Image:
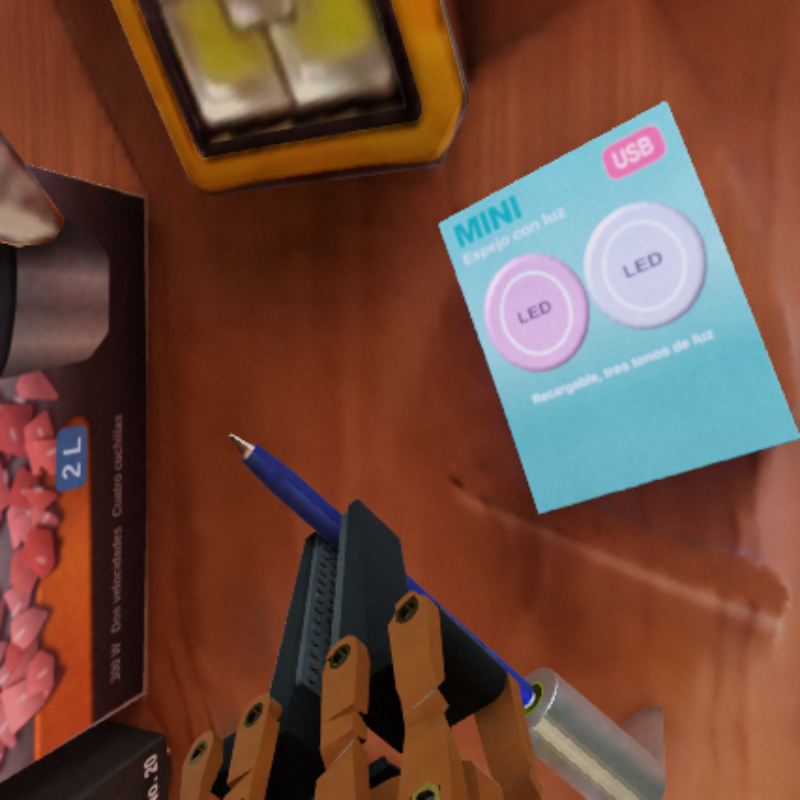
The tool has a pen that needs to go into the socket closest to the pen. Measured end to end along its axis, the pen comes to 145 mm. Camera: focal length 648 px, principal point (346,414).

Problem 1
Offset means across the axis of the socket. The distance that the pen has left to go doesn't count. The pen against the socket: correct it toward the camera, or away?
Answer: away
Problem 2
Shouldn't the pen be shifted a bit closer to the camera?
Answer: No
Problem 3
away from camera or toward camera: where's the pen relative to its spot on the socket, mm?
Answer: toward camera, 5.5 mm
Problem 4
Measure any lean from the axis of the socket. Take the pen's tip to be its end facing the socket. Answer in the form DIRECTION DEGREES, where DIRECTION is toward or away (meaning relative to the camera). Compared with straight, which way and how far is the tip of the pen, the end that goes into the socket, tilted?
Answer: away 14
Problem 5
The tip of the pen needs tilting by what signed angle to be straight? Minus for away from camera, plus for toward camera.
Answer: +14°
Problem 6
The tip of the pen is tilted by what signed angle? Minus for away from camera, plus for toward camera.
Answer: -14°
